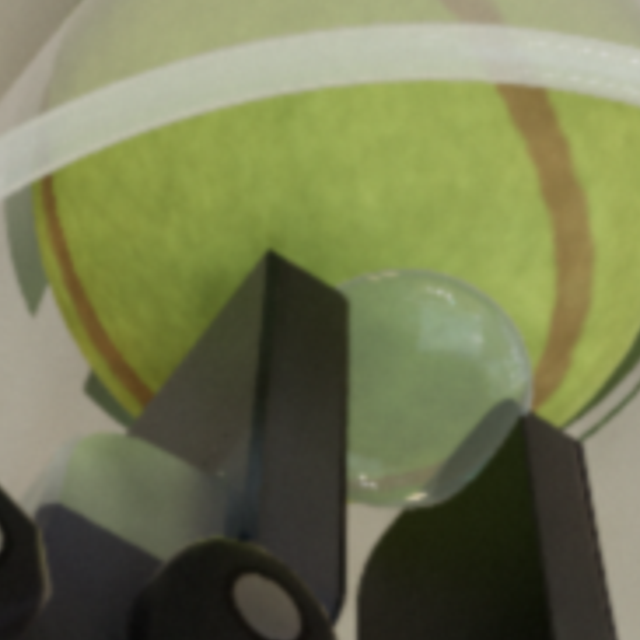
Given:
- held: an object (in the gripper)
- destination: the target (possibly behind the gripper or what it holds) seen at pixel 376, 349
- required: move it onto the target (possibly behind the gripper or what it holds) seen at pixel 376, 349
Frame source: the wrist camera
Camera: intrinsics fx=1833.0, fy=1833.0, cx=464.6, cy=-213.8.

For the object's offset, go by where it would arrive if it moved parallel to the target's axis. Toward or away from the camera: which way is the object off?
Toward the camera
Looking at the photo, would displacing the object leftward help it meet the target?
Yes
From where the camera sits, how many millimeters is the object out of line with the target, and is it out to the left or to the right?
1.9 mm, to the right
